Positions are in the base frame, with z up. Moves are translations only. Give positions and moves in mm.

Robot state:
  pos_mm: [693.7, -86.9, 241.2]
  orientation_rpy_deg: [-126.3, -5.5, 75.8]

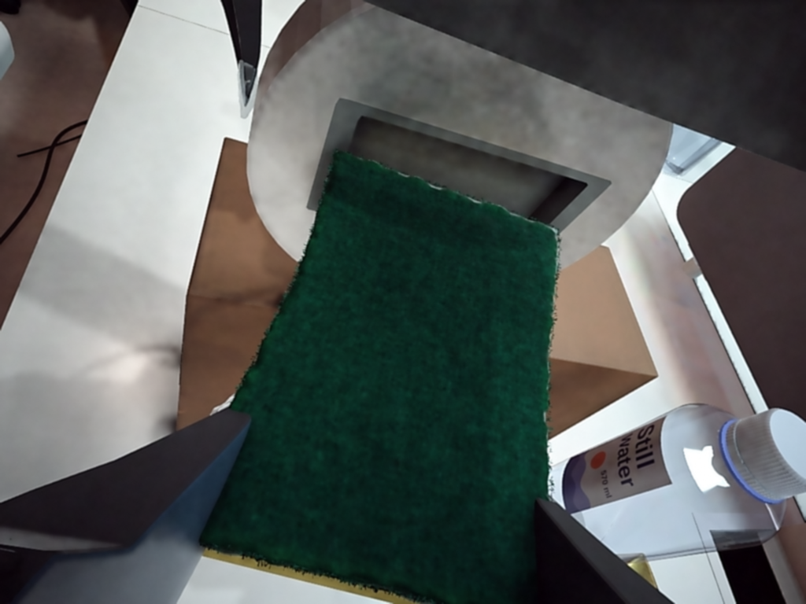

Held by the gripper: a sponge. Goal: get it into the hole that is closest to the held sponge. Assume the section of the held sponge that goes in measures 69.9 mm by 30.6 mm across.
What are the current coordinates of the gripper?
[693.7, -86.9, 241.2]

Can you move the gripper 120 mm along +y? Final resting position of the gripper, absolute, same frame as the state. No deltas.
[693.7, 33.1, 241.2]
